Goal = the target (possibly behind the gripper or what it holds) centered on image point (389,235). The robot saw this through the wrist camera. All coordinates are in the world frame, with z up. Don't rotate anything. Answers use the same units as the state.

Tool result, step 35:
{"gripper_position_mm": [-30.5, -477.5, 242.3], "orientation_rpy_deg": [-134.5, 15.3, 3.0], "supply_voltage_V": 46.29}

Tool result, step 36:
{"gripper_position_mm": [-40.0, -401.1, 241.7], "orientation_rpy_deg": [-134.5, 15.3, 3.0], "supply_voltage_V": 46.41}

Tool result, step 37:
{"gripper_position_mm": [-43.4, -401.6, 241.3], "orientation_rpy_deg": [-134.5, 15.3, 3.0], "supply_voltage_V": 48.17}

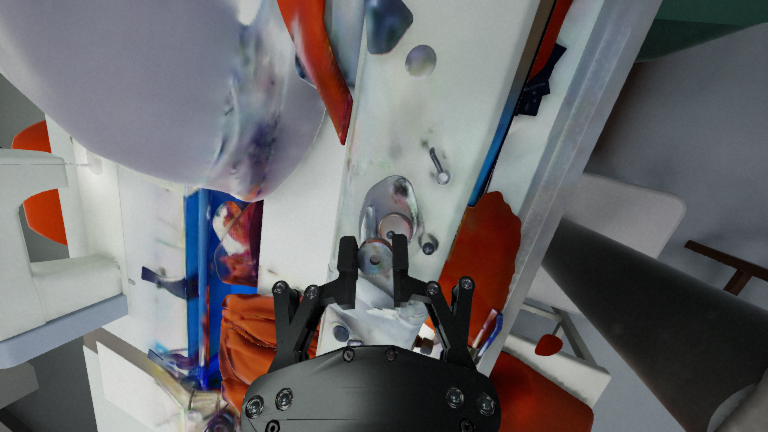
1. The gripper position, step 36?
[-40.0, -401.1, 241.7]
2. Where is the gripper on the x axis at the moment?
-43.4
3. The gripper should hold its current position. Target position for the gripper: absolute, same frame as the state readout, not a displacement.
[-43.4, -401.6, 241.3]
